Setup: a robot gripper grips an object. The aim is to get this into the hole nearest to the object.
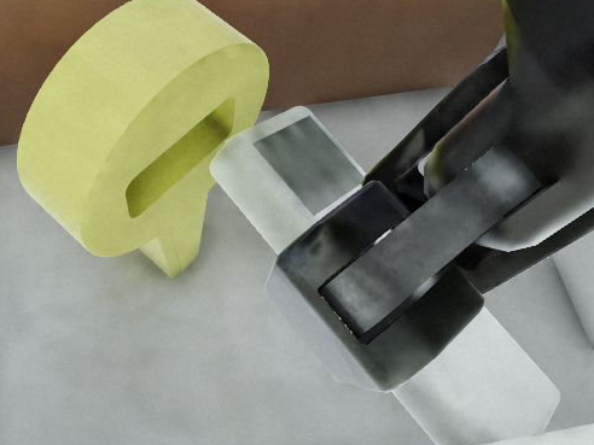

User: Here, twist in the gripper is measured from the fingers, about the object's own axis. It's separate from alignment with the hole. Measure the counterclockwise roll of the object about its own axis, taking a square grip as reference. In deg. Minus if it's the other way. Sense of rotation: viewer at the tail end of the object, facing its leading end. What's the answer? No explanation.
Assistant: -20

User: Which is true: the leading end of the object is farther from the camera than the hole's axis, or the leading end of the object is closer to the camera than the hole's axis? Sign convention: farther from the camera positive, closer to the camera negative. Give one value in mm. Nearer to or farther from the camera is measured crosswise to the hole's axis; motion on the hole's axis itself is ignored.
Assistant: 13.8

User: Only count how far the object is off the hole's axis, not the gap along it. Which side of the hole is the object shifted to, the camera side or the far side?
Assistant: The far side, 13.8 mm.

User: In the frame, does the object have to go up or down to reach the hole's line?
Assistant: It has to go down in the frame.

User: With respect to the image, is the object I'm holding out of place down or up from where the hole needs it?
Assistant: up

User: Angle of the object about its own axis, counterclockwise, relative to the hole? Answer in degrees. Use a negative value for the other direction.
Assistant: -26

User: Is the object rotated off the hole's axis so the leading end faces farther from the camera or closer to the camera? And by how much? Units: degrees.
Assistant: Closer, 6 degrees

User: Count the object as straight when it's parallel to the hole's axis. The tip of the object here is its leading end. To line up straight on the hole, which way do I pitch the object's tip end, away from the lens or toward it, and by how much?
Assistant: Away from the lens, 6°

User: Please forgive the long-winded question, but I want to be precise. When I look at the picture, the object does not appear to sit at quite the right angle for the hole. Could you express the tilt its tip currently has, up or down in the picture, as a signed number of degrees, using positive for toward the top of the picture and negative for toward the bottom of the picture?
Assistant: +10°

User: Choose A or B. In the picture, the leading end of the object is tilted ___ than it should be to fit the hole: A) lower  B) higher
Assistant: B

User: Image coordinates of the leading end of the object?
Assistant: [254, 132]

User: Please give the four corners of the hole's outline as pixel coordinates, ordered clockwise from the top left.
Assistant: [123, 186], [236, 90], [232, 133], [130, 223]

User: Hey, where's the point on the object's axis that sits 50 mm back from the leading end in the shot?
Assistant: [358, 253]

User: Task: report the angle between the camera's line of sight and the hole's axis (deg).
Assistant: 68 degrees

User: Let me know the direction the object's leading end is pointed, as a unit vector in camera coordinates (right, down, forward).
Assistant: [-0.62, -0.76, 0.19]

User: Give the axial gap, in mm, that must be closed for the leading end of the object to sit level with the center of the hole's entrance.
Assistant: 8.3 mm

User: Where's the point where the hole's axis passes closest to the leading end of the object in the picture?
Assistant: [202, 173]

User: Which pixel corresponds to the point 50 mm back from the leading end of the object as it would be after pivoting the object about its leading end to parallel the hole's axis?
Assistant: [379, 231]

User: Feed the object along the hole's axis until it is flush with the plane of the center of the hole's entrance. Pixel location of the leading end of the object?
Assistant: [235, 117]
